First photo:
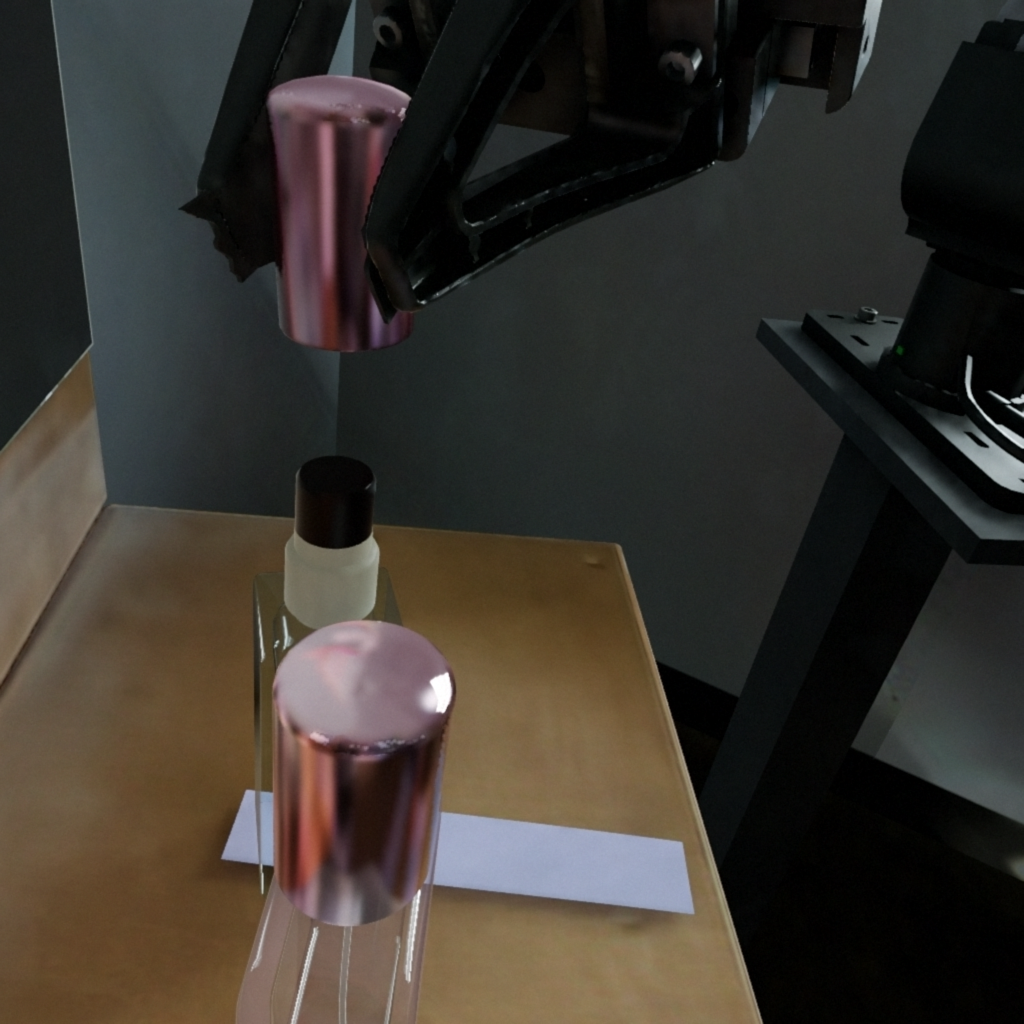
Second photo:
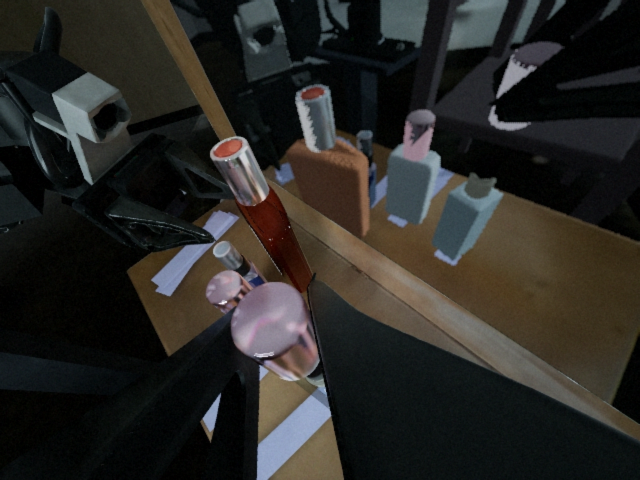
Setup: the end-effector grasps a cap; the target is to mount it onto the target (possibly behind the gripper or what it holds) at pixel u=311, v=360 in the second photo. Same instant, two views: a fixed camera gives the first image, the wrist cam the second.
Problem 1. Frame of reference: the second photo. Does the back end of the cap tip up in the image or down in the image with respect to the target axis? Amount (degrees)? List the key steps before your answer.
Leading end at x=294, y=348
30 mm back along its center line: x=267, y=315
If it were straight, that would be at x=261, y=322
The difference has a component of 6.1 px up in the image
At about 4.29 px/mm, that's 6.1 / 4.29 = 1.4 mm
Its back end leans asin(1.4 / 30) = 3° that way, so its leading end points down in the image
Answer: 3° up
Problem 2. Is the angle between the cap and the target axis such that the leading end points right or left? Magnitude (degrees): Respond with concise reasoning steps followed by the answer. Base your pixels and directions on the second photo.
Leading end at x=294, y=348
30 mm back along its center line: x=267, y=315
If it were straight, that would be at x=261, y=322
The difference has a component of 5.4 px right
At about 4.04 px/mm, that's 5.4 / 4.04 = 1.3 mm
Its back end leans asin(1.3 / 30) = 2° that way, so its leading end points left
Answer: 2° left
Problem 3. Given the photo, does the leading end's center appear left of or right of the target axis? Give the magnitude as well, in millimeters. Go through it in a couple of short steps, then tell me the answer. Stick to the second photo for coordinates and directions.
Leading end at x=294, y=348, target at x=311, y=360
Gap along the axis ≈ 25.2 mm
Pushed straight on, it lands at x=309, y=360
Its miss has a component of 2.0 px left
Scale that way ≈ 2.35 px/mm
Offset = 2.0 / 2.35 = 0.9 mm
Answer: 0.9 mm left
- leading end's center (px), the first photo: x=347, y=325
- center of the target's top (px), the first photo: x=336, y=473
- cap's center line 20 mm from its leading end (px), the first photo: x=344, y=180
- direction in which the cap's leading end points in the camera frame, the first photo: [-0.08, 0.83, 0.55]
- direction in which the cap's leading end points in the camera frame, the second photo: [0.13, 0.61, 0.78]
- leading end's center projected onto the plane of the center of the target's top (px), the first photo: x=340, y=476
